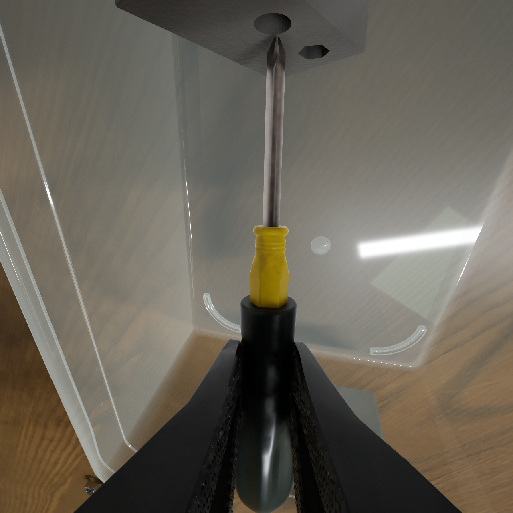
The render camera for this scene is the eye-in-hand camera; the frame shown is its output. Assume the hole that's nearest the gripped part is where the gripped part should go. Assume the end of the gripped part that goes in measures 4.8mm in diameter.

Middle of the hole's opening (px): [272, 24]
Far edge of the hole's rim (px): [272, 34]
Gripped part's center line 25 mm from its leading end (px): [273, 141]
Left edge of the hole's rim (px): [253, 24]
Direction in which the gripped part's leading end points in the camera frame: [0.02, -0.98, -0.21]
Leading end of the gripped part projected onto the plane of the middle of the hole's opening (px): [277, 31]
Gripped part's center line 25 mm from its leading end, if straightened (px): [273, 141]
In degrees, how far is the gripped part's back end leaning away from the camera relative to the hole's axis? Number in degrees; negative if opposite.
-1
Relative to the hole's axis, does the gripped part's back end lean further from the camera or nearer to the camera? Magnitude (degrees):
1 deg nearer
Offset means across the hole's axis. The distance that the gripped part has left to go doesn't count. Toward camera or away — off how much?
3.1 mm away from the camera.
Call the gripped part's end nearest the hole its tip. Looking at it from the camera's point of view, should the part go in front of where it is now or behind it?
front
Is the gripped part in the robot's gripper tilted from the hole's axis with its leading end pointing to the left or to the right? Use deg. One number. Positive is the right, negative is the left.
0
